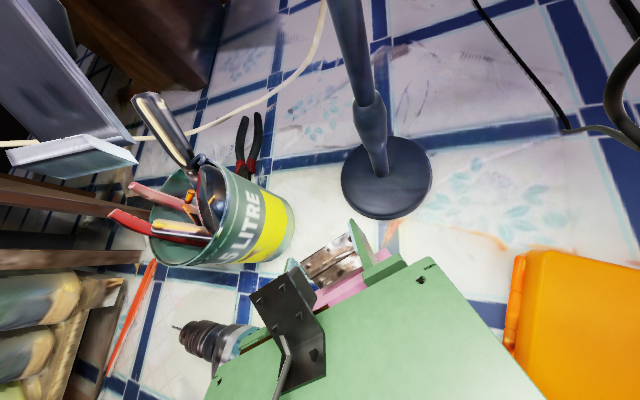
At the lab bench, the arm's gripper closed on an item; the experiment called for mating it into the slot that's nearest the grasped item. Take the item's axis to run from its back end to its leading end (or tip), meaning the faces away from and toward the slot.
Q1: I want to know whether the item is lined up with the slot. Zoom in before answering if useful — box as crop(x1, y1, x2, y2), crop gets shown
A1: crop(300, 200, 410, 310)
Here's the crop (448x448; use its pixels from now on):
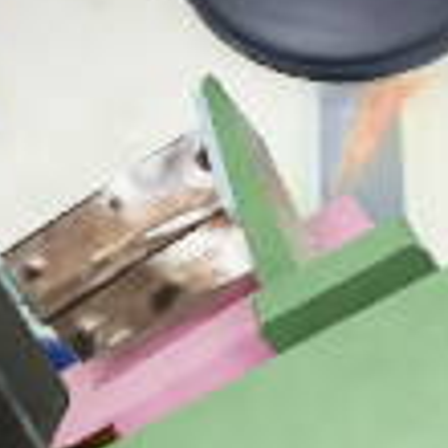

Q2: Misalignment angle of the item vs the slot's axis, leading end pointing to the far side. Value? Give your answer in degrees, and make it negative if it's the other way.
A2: -1.5

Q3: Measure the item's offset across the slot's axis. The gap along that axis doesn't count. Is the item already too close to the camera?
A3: Yes

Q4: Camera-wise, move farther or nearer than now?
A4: Farther

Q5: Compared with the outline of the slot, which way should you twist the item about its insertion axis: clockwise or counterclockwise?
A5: Twist it counterclockwise.

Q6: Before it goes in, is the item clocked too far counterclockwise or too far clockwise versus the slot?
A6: clockwise

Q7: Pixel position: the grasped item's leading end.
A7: (190, 304)

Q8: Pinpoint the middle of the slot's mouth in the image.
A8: (202, 318)

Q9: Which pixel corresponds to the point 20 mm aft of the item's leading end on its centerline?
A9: (146, 244)

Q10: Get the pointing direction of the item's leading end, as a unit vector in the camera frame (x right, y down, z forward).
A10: [0.58, 0.81, 0.09]

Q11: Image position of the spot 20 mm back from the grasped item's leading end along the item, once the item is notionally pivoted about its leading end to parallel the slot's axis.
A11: (145, 246)

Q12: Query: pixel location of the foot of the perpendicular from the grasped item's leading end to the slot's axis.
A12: (182, 292)

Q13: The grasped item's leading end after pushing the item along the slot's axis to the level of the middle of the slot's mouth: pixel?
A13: (211, 331)
